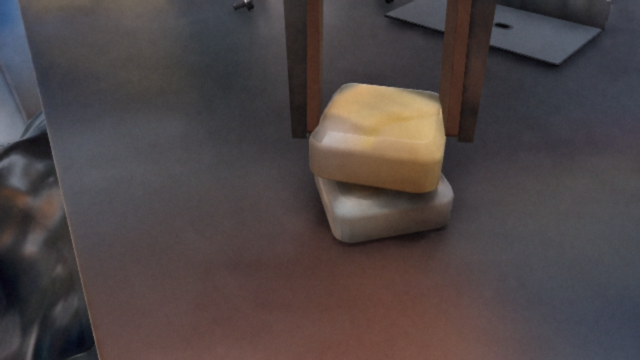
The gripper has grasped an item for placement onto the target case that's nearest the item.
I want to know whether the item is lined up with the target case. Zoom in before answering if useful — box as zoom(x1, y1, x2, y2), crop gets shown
zoom(250, 30, 520, 300)
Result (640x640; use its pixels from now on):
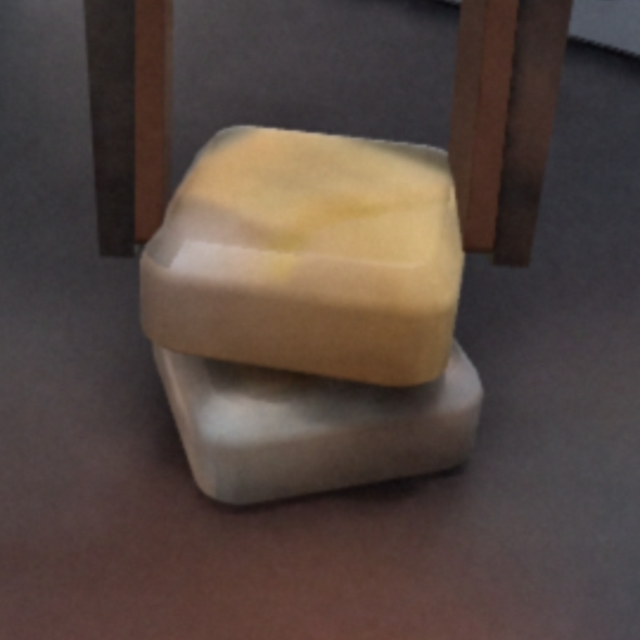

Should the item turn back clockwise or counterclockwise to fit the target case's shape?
counterclockwise

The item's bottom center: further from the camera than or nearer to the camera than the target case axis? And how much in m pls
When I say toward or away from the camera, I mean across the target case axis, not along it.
Nearer, 0.001 m

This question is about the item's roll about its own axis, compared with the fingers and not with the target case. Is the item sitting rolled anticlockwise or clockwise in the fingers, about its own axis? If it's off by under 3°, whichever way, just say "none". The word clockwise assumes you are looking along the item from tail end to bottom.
Clockwise

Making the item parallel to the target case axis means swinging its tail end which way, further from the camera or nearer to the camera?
Nearer

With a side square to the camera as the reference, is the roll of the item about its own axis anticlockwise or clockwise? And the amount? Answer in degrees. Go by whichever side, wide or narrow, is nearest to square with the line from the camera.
Clockwise, 8°
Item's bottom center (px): [309, 291]
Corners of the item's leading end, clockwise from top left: [204, 206], [466, 238], [443, 398], [130, 350]
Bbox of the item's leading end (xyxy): [130, 206, 466, 398]
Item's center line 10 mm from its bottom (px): [315, 215]
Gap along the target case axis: 0.003 m
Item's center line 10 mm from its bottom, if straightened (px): [314, 217]
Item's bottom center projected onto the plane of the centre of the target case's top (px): [308, 314]
